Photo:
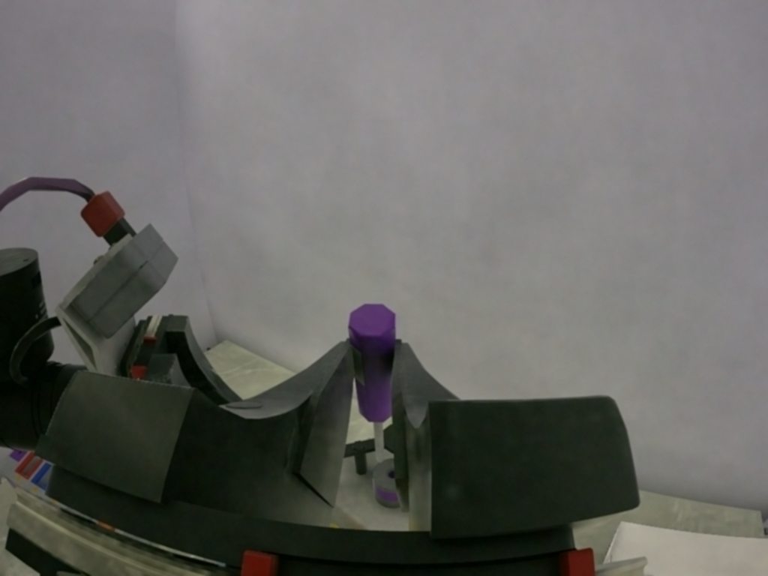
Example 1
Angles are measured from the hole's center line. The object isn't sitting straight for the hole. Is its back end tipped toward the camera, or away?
Toward
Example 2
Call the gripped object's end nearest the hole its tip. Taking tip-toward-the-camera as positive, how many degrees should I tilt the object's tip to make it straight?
17.7 degrees
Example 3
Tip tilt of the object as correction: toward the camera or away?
As correction, the tip should be tilted 17.7° toward the camera.
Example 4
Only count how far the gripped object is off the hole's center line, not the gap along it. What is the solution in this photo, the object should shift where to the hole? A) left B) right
B
